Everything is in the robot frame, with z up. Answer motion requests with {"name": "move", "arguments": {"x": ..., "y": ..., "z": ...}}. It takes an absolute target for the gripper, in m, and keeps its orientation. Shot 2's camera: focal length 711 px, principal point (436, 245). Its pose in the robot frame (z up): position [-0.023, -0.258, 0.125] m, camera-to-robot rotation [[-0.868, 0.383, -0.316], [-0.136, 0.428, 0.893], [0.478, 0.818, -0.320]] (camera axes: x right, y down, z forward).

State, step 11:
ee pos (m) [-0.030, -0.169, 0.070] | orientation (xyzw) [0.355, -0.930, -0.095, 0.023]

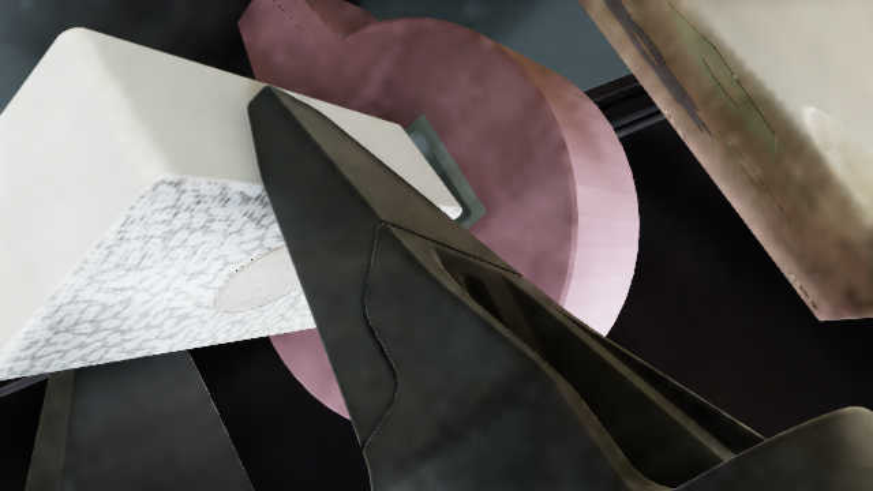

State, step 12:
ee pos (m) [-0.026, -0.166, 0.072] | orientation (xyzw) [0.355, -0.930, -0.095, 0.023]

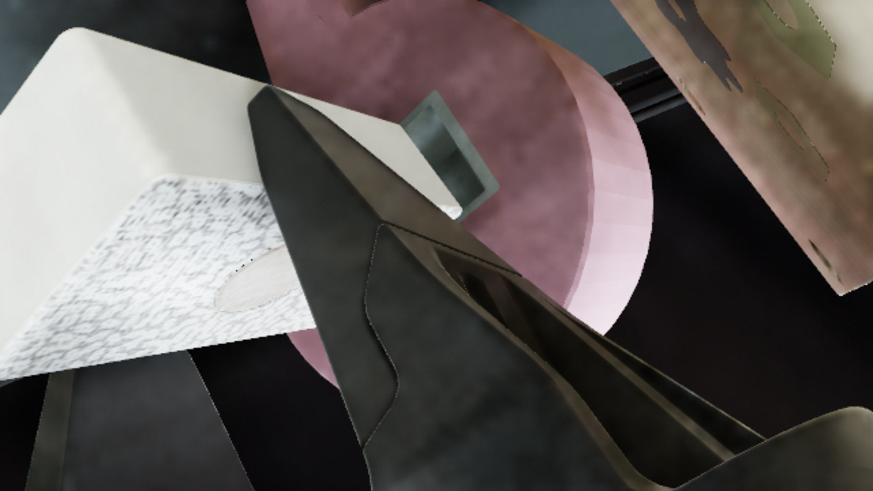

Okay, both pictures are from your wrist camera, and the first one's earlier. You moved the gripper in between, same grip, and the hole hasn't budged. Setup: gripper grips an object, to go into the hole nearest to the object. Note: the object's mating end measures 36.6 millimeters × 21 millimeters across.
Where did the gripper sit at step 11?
[-0.030, -0.169, 0.070]
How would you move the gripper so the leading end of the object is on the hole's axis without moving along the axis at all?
{"name": "move", "arguments": {"x": -0.028, "y": -0.168, "z": 0.067}}
